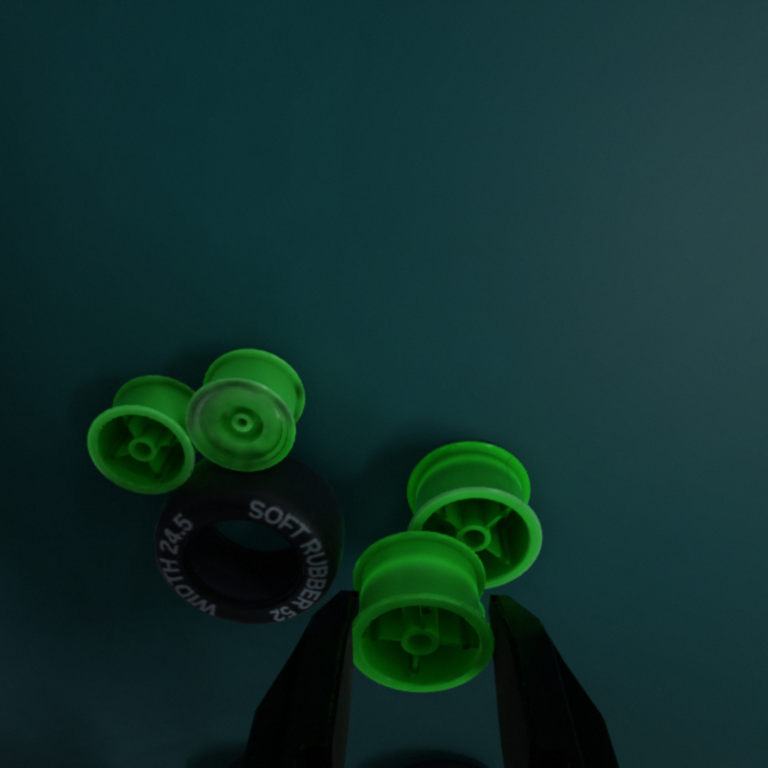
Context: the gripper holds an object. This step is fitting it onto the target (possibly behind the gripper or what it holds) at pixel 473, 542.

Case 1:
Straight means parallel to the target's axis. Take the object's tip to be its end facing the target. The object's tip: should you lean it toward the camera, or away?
away

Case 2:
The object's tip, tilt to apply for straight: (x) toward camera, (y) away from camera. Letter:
y

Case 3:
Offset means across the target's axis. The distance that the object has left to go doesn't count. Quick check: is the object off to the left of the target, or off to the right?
It's off to the left.

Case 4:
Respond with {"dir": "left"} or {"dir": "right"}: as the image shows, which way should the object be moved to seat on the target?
{"dir": "right"}

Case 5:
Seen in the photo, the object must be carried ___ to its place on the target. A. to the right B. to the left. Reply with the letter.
A

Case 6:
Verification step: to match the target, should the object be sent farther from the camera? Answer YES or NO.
NO
